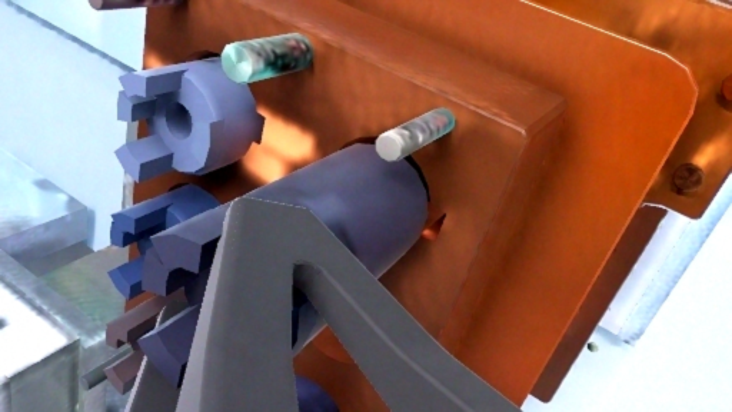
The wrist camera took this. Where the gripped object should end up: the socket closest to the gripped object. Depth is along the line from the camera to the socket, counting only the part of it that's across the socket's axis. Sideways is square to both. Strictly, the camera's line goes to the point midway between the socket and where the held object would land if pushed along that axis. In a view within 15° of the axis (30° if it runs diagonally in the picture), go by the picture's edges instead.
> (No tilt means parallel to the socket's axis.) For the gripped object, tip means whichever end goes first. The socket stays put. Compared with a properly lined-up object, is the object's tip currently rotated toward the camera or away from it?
The tip is rotated 4° away from the camera.
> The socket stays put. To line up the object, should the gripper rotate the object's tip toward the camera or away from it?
Rotate the tip 4° toward the camera.
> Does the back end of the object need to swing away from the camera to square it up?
Yes
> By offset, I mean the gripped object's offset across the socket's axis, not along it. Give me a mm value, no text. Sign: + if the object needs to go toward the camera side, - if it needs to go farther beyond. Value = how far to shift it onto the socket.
-1
